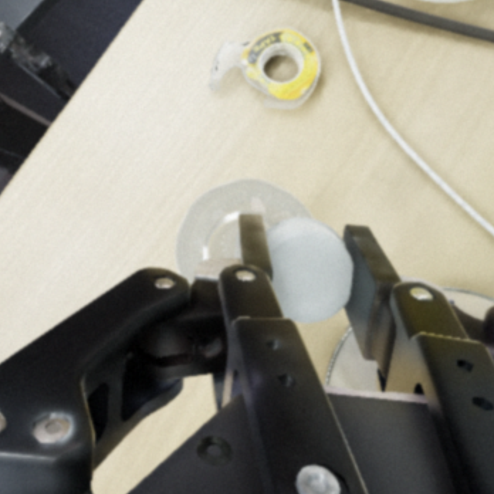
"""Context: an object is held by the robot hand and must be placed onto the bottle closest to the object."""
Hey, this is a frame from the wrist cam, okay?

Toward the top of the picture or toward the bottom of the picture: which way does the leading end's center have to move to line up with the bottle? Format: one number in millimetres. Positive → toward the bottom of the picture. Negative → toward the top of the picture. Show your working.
Leading end at (300, 264), bottle at (244, 254)
Gap along the axis ≈ 22.9 mm
Pushed straight on, it lands at (295, 261)
Its miss has a component of 7.0 px toward the bottom of the picture
Scale that way ≈ 2.95 px/mm
Offset = 7.0 / 2.95 = 2.4 mm
Final answer: -2.4
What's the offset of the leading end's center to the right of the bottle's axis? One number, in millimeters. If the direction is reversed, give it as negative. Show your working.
Leading end at (300, 264), bottle at (244, 254)
Gap along the axis ≈ 22.9 mm
Pushed straight on, it lands at (295, 261)
Its miss has a component of 50.7 px right
Scale that way ≈ 2.91 px/mm
Offset = 50.7 / 2.91 = 17.4 mm
Final answer: 17.4
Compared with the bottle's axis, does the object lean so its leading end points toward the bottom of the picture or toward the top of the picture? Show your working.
Leading end at (300, 264)
10 mm back along its center line: (306, 275)
If it were straight, that would be at (303, 266)
The difference has a component of 8.9 px toward the bottom of the picture
At about 3.62 px/mm, that's 8.9 / 3.62 = 2.5 mm
Its tail end leans asin(2.5 / 10) = 14° that way, so its leading end points toward the top of the picture
Final answer: Up
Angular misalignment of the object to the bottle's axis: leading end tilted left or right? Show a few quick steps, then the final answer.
Leading end at (300, 264)
10 mm back along its center line: (306, 275)
If it were straight, that would be at (303, 266)
The difference has a component of 2.7 px right
At about 3.58 px/mm, that's 2.7 / 3.58 = 0.8 mm
Its tail end leans asin(0.8 / 10) = 5° that way, so its leading end points left
Final answer: Left
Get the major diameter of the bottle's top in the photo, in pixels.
74 px
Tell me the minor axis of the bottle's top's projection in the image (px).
71 px
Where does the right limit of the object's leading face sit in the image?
(349, 263)
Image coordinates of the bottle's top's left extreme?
(208, 254)
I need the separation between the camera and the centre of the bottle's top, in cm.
19.3 cm
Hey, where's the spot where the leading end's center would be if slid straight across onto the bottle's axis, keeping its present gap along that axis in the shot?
(242, 256)
